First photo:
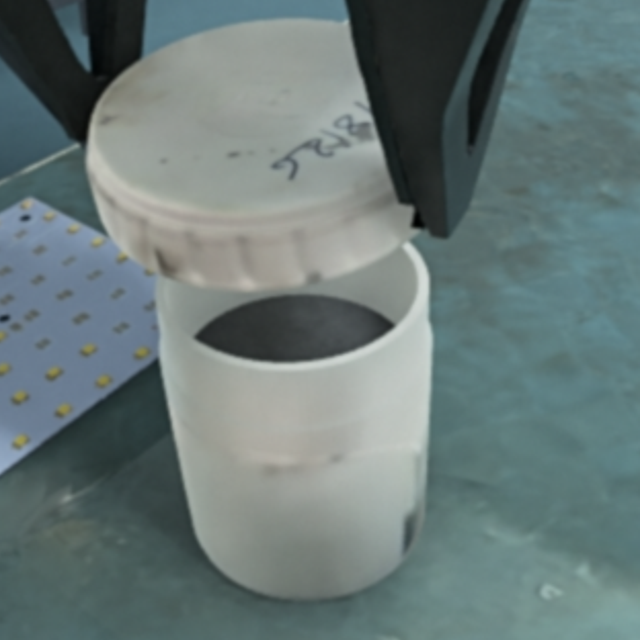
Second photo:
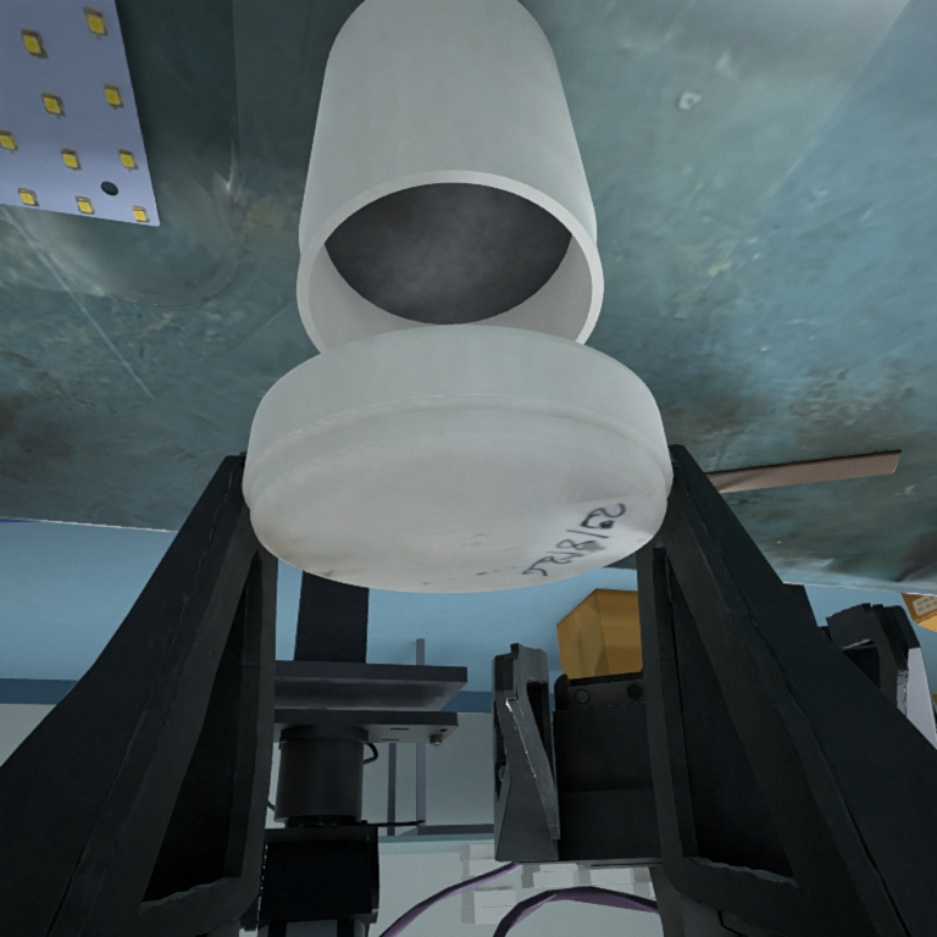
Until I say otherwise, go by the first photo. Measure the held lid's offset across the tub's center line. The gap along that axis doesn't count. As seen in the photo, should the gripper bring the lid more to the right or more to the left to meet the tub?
It should bring it more to the right.

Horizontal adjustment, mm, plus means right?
2.1 mm

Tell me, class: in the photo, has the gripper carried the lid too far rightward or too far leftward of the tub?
It has carried it too far leftward.

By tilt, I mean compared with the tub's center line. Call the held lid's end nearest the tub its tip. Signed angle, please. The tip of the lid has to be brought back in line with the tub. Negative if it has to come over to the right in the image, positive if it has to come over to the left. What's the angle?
3.8°

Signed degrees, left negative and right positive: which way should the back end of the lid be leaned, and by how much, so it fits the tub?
+3.8°

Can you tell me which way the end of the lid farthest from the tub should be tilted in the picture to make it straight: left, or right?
Right

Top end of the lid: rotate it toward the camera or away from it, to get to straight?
Away

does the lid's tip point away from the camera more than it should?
yes

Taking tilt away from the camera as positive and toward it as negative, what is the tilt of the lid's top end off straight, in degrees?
-5.6°

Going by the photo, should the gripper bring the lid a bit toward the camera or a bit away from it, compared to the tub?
A bit away from the camera, 4.0 mm.

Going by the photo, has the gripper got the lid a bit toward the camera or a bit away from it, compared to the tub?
A bit toward the camera, 4.0 mm.

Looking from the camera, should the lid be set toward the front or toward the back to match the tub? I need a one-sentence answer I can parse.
It should be set toward the back.
